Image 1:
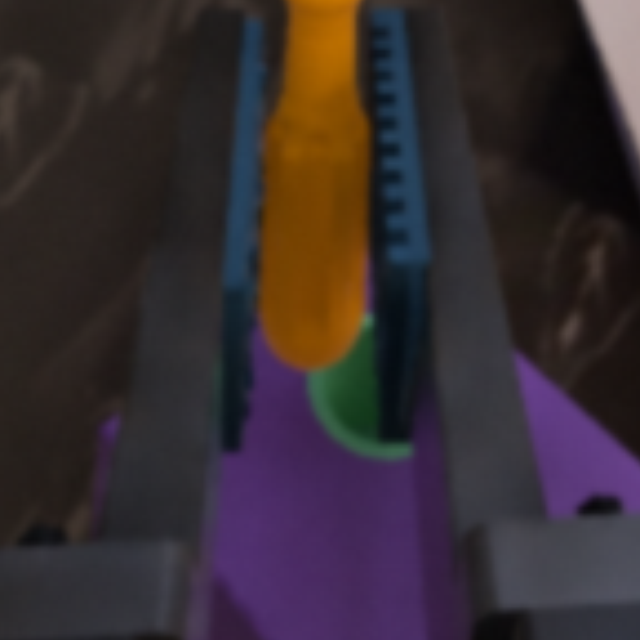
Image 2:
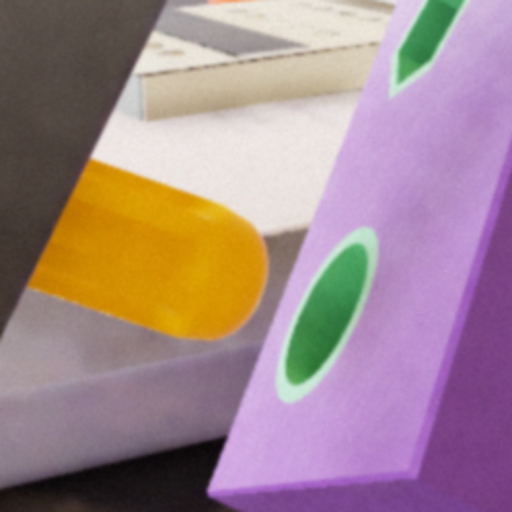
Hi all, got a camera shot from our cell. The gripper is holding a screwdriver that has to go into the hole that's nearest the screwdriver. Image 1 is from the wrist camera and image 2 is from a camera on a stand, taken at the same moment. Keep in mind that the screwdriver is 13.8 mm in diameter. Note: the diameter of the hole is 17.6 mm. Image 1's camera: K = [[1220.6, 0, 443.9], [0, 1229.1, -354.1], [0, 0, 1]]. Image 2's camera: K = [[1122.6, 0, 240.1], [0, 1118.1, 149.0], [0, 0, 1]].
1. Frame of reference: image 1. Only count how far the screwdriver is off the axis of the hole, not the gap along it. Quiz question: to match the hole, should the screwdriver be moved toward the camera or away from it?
Away from it
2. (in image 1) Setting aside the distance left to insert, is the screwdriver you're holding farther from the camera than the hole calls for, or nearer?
Nearer
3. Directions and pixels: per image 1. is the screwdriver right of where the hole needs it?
no
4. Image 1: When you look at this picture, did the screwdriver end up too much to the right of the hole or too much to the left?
left
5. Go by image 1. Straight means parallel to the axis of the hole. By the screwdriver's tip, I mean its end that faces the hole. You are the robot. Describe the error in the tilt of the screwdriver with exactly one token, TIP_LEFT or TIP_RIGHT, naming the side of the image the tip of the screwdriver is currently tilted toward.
TIP_RIGHT
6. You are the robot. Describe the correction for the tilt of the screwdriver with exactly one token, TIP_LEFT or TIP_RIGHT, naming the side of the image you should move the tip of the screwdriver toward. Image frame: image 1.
TIP_LEFT
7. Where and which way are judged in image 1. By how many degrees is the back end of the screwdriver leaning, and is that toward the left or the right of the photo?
6°, toward the left.
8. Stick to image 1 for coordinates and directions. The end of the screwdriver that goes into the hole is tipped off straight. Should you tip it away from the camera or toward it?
away
